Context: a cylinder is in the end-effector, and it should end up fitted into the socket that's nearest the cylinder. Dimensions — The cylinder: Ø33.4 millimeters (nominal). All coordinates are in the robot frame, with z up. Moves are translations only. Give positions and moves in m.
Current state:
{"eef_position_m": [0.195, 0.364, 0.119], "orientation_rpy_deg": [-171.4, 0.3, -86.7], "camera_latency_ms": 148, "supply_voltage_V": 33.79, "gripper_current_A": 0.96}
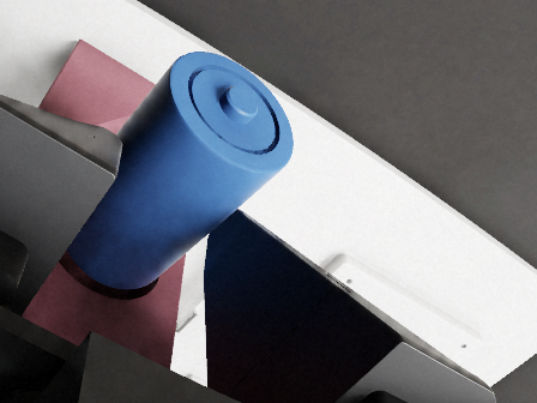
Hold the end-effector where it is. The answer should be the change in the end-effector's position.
[0.000, 0.000, 0.000]

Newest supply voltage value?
33.79 V
